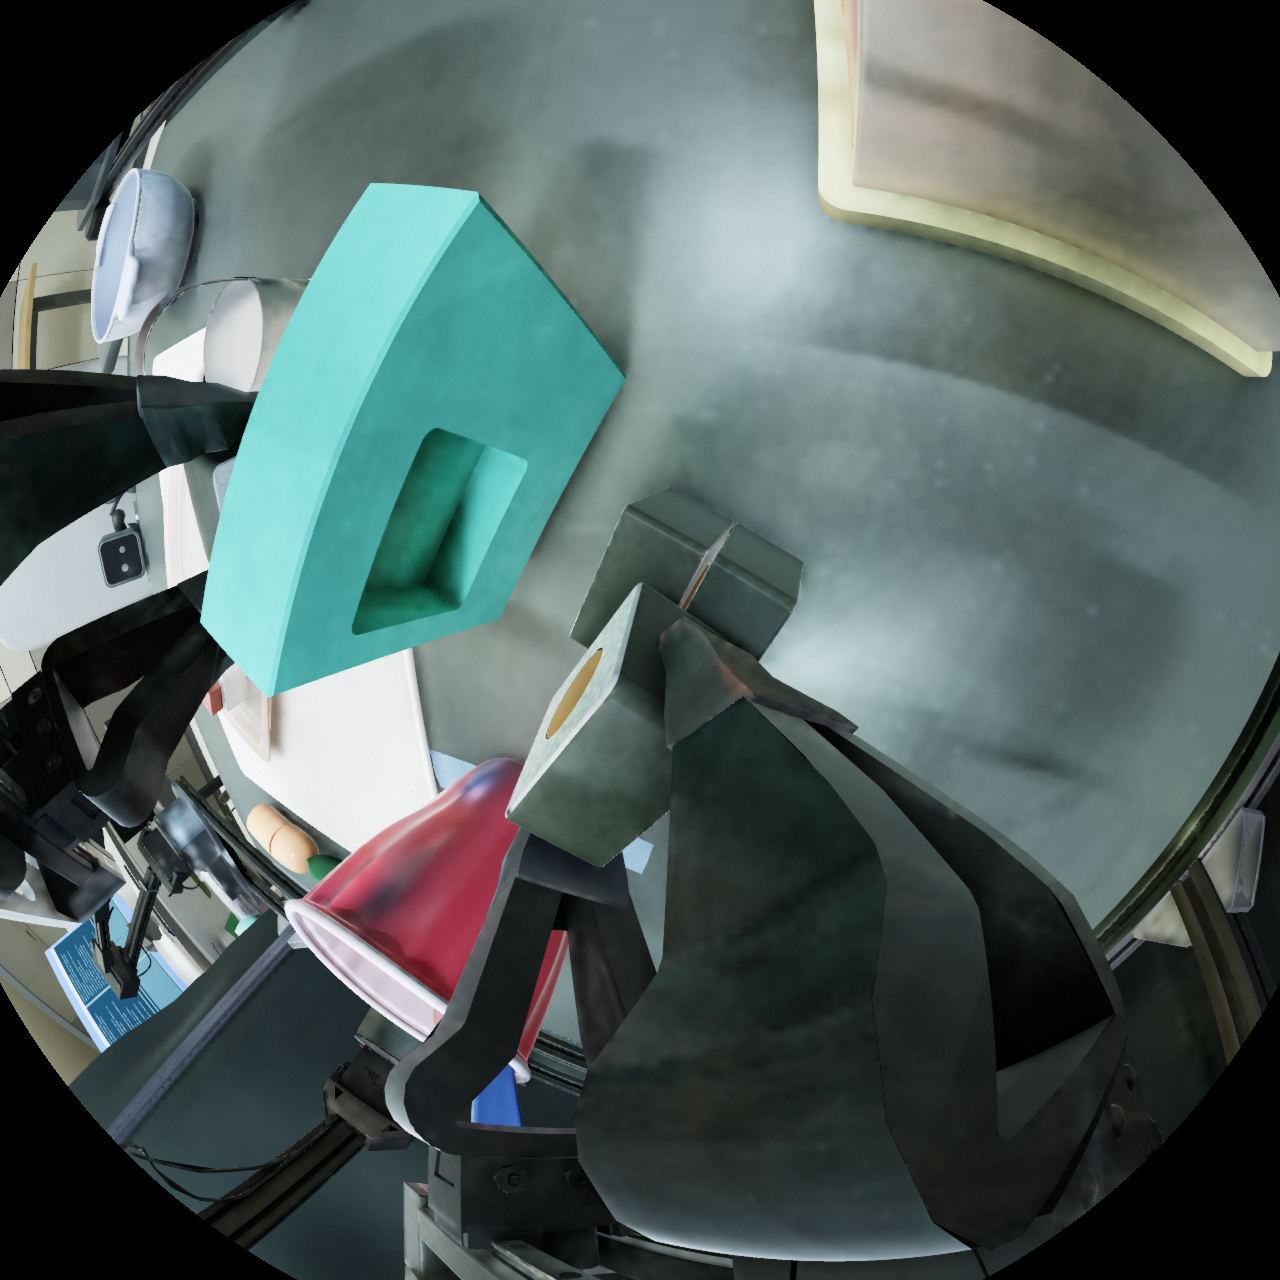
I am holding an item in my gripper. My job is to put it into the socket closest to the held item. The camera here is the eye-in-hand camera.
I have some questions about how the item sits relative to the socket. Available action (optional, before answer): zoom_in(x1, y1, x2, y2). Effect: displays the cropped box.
zoom_in(180, 220, 790, 830)
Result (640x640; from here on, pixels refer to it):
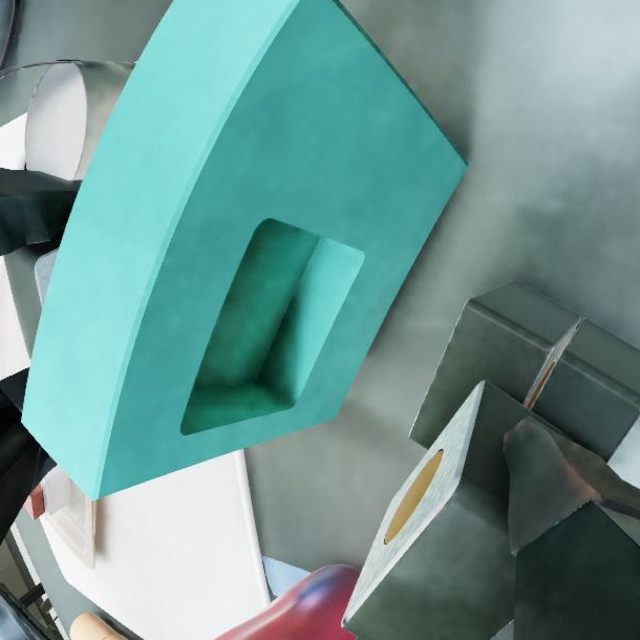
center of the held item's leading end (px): [409, 493]
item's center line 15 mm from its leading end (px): [482, 538]
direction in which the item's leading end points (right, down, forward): [-0.82, -0.55, -0.16]
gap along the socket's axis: 37.8 mm
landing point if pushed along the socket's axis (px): [244, 383]
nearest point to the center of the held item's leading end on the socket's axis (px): [446, 434]
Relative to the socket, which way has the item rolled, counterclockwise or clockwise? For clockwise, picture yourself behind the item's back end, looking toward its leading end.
counterclockwise
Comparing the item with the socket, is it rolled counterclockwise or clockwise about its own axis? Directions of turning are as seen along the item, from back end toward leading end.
counterclockwise
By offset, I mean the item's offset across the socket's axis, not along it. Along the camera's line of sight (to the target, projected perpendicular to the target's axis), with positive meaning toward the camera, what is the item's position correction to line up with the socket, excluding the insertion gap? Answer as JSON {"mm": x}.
{"mm": -0.9}
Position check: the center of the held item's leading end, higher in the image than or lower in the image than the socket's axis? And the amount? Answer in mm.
11.9 mm lower
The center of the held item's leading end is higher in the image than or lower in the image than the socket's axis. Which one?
lower
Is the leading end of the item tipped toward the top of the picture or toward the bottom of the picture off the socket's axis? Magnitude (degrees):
1.0° up
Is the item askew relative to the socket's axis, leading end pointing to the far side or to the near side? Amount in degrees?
14.1° to the near side
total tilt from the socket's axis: 14.1°
